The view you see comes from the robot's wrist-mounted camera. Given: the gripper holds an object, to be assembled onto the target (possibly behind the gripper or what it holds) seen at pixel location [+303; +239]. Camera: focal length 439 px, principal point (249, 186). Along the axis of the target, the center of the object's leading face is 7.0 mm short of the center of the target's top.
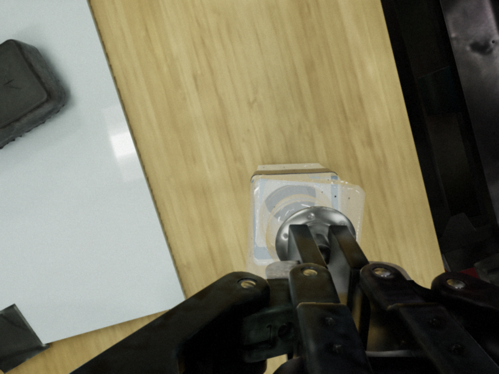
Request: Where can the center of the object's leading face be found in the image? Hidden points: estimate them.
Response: (315, 242)
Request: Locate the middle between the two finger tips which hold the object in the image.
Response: (316, 247)
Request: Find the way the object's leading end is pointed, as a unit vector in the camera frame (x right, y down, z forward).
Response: [-0.02, -0.41, 0.91]
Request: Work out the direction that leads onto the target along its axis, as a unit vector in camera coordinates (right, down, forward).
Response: [0.06, -0.11, 0.99]
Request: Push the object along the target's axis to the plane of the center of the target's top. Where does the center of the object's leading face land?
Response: (313, 238)
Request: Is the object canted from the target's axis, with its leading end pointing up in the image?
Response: Yes
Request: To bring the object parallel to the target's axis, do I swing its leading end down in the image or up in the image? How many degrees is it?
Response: Down, 18°
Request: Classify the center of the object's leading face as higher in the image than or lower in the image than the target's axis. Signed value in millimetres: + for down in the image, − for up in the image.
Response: -0.5
